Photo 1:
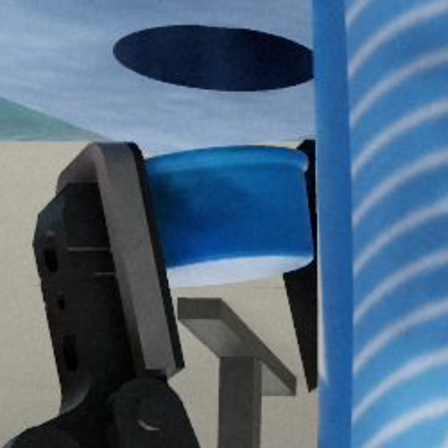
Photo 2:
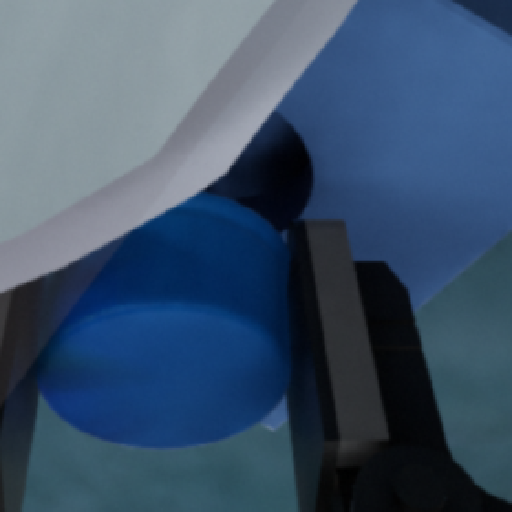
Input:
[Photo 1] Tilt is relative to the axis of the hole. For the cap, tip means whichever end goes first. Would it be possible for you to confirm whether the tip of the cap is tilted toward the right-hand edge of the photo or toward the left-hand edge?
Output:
It is tilted toward the left-hand edge.

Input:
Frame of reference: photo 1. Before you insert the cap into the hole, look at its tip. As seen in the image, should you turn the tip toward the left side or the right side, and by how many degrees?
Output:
The right side, 10 degrees

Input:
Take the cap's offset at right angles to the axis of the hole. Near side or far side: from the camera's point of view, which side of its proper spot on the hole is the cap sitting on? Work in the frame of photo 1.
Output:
Far side

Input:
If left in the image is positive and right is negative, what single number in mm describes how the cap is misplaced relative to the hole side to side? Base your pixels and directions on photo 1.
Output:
+1 mm

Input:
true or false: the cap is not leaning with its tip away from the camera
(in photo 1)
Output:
true
